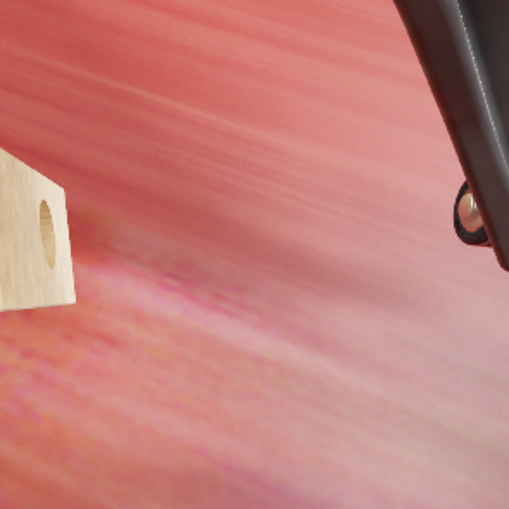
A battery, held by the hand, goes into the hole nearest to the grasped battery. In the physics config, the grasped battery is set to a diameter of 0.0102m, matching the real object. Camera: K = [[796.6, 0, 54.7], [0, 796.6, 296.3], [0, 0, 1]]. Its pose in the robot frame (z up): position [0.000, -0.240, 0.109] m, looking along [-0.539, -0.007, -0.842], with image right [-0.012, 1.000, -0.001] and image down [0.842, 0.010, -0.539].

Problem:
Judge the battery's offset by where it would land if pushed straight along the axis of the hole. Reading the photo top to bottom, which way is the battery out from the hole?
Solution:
Toward the bottom
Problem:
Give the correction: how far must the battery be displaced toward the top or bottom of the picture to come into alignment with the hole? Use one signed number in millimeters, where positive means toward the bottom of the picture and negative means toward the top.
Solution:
-3.3 mm
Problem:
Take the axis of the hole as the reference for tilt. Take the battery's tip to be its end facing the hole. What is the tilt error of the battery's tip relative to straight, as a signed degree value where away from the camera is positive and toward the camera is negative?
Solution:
-15°
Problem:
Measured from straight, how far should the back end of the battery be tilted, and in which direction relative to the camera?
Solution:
15°, toward the camera
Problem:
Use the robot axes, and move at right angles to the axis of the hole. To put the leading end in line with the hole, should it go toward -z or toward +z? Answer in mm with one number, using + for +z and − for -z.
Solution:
-3.5
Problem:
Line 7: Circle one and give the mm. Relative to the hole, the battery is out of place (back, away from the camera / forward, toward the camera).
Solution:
Forward, toward the camera, 6.9 mm
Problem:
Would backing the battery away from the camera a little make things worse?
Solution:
No
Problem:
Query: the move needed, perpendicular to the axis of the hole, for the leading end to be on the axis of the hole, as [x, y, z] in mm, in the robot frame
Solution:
[-6.8, 0.8, -3.5]
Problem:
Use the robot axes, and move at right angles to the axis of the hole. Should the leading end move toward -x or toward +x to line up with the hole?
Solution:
-x
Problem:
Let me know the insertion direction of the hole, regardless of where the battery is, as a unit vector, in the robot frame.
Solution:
[-0.01, -0.97, -0.22]
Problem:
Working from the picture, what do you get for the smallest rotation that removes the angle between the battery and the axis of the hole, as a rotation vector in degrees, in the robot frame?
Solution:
[20, 0, 1]
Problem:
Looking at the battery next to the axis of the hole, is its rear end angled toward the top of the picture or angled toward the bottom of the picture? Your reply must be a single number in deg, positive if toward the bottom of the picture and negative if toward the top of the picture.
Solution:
13
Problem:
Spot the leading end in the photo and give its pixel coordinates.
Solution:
[464, 206]
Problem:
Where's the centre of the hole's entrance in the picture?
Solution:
[48, 234]
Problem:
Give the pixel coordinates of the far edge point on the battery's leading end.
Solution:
[444, 206]
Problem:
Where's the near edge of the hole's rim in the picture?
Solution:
[40, 234]
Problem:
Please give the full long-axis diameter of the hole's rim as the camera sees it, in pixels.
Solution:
70 px
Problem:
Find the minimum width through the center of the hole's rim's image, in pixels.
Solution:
14 px
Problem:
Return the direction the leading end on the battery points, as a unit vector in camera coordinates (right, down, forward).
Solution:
[-0.99, -0.10, -0.08]
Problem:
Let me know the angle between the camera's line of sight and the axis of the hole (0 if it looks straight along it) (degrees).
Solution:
78 deg
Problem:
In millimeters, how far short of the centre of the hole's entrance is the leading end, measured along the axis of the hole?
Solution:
58.2 mm
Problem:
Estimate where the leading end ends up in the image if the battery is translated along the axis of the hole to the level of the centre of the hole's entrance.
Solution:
[41, 256]
